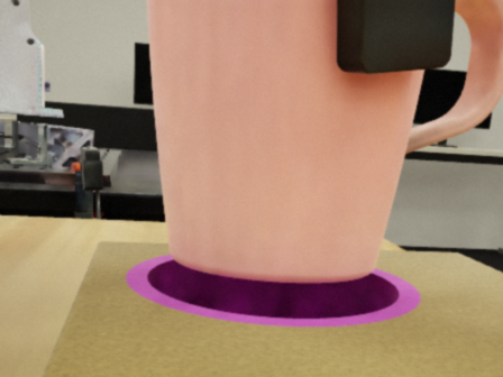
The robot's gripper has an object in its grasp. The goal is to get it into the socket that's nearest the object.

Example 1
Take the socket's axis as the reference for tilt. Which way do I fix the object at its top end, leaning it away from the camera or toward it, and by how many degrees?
Toward the camera, 3°
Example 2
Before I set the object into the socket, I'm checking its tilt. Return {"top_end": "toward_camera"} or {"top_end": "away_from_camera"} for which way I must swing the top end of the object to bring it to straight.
{"top_end": "toward_camera"}
